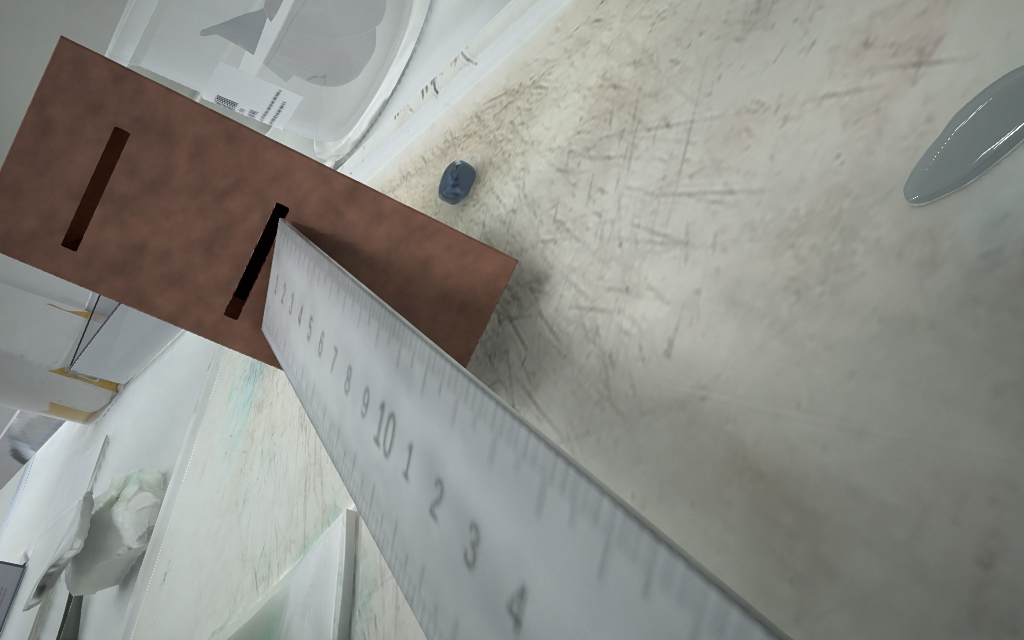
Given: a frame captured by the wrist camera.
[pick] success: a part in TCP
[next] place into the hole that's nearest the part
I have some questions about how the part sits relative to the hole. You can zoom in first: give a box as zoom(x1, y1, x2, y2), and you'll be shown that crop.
zoom(140, 130, 430, 420)
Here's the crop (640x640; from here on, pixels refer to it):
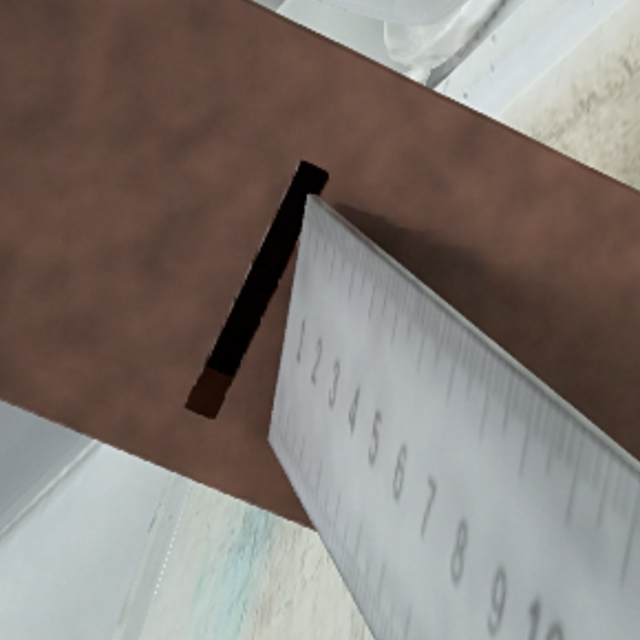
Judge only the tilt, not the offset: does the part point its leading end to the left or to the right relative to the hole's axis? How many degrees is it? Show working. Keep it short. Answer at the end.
Leading end at [292, 319]
50 mm back along its center line: [382, 436]
If it were straight, that would be at [270, 398]
The difference has a component of 109.8 px to the right
At about 13.67 px/mm, that's 109.8 / 13.67 = 8.0 mm
Its back end leans asin(8.0 / 50) = 9° that way, so its leading end points to the left
Answer: left, 9 degrees
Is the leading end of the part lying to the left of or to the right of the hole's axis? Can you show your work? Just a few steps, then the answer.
Leading end at [292, 319], hole at [257, 290]
Gap along the axis ≈ 1.7 mm
Pushed straight in, it lands at [292, 317]
Its miss has a component of 34.5 px to the right
Scale that way ≈ 10.39 px/mm
Offset = 34.5 / 10.39 = 3.3 mm
Answer: right
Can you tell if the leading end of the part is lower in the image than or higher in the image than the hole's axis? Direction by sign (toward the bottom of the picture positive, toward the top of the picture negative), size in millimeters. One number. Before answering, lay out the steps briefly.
Leading end at [292, 319], hole at [257, 290]
Gap along the axis ≈ 1.7 mm
Pushed straight in, it lands at [292, 317]
Its miss has a component of 27.4 px toward the bottom of the picture
Scale that way ≈ 9.98 px/mm
Offset = 27.4 / 9.98 = 2.7 mm
Answer: 2.7
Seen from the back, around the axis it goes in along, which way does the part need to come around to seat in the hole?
Clockwise
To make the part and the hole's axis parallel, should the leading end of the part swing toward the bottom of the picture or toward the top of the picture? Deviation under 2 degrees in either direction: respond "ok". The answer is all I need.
down
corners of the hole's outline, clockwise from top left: [299, 158], [331, 173], [214, 421], [183, 407]
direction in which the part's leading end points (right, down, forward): [-0.38, -0.23, 0.90]
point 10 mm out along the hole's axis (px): [251, 301]
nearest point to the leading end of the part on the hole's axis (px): [256, 292]
